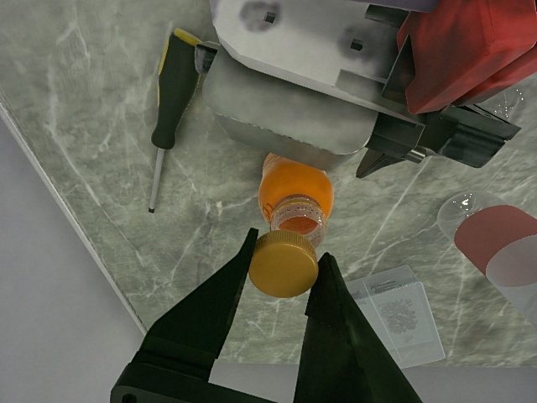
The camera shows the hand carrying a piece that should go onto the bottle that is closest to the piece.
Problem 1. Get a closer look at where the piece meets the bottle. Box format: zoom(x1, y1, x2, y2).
zoom(230, 170, 370, 310)
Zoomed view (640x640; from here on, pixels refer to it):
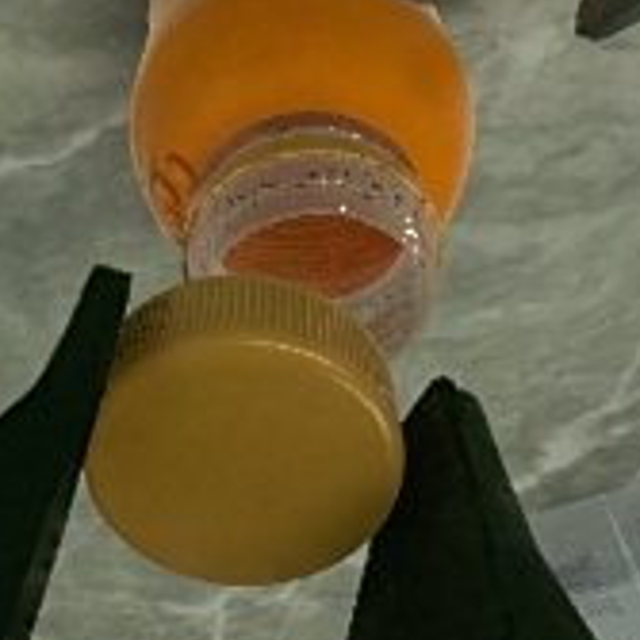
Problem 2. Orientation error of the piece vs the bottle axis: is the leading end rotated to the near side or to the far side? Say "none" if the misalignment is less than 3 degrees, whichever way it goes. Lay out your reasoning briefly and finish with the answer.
Leading end at (241, 404)
10 mm back along its center line: (240, 455)
If it were straight, that would be at (241, 462)
The difference has a component of 6.7 px to the near side
At about 5.73 px/mm, that's 6.7 / 5.73 = 1.2 mm
Its rear end leans asin(1.2 / 10) = 7° that way, so its leading end points to the far side
=> far side
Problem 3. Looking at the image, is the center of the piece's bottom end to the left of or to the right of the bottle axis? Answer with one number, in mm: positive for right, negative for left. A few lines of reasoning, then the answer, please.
Leading end at (241, 404), bottle at (315, 303)
Gap along the axis ≈ 18.2 mm
Pushed straight on, it lands at (241, 316)
Its miss has a component of 74.6 px left
Scale that way ≈ 6.81 px/mm
Offset = 74.6 / 6.81 = 11.0 mm
=> -11.0
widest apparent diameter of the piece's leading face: 304 px
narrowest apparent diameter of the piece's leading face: 247 px
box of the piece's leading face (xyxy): [92, 273, 395, 522]
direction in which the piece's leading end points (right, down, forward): [0.07, -0.40, 0.91]
